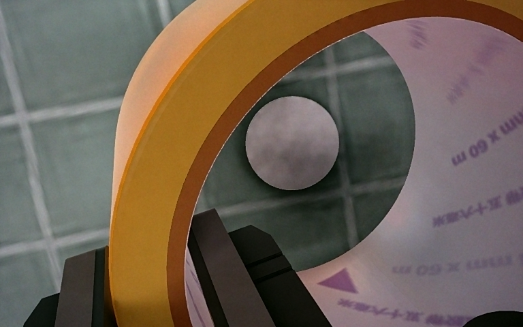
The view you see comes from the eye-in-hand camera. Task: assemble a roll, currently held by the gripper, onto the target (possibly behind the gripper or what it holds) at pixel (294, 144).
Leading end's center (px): [296, 154]
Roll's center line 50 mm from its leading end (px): [393, 238]
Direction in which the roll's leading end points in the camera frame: [-0.27, -0.31, 0.91]
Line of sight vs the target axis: 11 degrees
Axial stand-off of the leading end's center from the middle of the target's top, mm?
Can't tell exactly from nearly end-on: roughly 6 to 21 mm. A side view would settle it.
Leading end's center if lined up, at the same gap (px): [301, 148]
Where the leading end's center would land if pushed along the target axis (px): [289, 149]
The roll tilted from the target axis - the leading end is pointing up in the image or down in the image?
Up
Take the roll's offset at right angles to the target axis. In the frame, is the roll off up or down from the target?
down
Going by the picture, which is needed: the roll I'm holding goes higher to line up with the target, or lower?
higher
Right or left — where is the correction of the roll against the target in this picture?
Right
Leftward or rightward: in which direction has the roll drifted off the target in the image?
Leftward
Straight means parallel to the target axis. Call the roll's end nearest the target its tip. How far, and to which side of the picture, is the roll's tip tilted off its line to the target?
11° to the left
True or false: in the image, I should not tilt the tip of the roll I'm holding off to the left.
True
